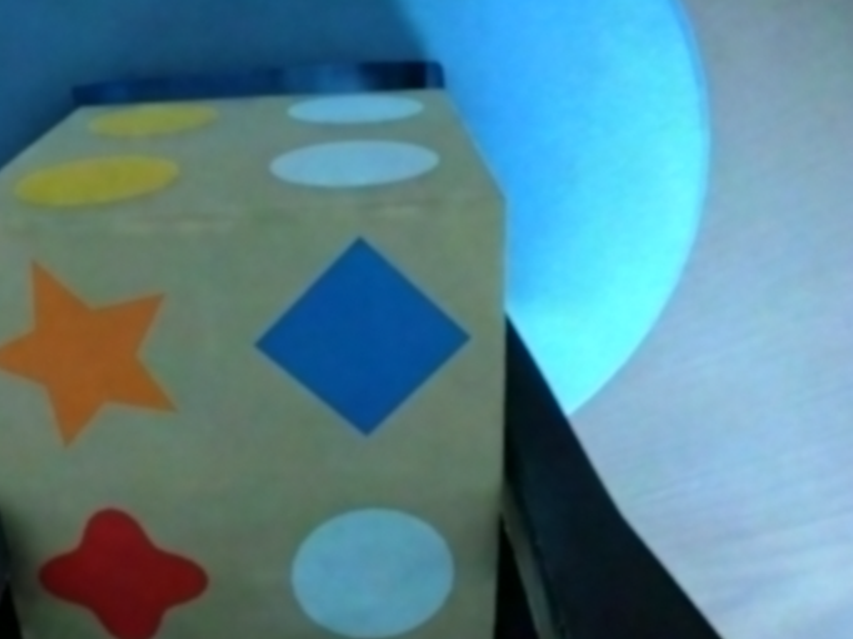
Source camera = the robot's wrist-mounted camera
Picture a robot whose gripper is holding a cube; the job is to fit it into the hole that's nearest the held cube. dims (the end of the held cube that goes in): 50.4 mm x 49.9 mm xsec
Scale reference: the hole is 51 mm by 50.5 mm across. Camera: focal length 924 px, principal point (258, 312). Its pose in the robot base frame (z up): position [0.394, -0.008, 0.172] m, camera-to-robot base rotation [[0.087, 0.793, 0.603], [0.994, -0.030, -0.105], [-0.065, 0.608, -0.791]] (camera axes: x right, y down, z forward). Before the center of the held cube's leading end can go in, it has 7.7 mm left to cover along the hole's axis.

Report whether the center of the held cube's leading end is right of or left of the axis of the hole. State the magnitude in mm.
0.4 mm right
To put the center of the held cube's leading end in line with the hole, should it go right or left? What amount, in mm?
0.4 mm left
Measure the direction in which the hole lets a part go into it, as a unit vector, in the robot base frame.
[0.00, 0.00, -1.00]
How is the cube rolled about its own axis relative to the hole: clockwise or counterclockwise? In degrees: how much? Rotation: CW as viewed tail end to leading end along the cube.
1 degree clockwise
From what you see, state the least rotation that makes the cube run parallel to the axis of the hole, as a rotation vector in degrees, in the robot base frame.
[1, 13, 0]
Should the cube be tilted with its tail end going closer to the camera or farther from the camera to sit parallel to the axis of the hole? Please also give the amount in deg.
13 degrees farther
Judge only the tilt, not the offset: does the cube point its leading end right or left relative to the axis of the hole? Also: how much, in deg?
1 degree right
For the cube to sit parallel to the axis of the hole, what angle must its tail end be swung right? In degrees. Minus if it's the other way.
+1
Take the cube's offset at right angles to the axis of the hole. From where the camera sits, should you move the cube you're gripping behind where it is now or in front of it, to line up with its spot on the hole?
In front
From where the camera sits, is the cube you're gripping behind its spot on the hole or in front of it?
Behind
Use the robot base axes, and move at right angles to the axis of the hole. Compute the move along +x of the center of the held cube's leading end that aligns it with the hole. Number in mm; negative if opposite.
-1.0
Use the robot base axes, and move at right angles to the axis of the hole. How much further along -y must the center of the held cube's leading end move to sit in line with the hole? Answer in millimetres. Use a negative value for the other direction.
+0.3
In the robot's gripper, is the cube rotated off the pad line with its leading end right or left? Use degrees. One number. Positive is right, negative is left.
+2
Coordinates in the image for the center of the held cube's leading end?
(268, 268)
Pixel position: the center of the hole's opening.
(269, 233)
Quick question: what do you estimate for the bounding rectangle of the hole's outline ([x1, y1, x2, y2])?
[66, 57, 448, 367]
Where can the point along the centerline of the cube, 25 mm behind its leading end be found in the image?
(256, 347)
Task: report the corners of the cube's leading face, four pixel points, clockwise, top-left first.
(77, 103), (445, 86), (437, 414), (121, 419)
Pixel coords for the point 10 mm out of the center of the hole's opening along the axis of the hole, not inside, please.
(265, 272)
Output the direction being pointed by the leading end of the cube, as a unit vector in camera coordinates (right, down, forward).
[0.07, -0.42, 0.91]
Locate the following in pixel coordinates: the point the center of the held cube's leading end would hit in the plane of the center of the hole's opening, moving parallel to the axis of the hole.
(271, 238)
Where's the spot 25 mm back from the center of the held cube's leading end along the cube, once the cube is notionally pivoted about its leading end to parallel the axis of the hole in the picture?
(256, 386)
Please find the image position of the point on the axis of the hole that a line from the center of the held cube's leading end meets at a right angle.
(266, 262)
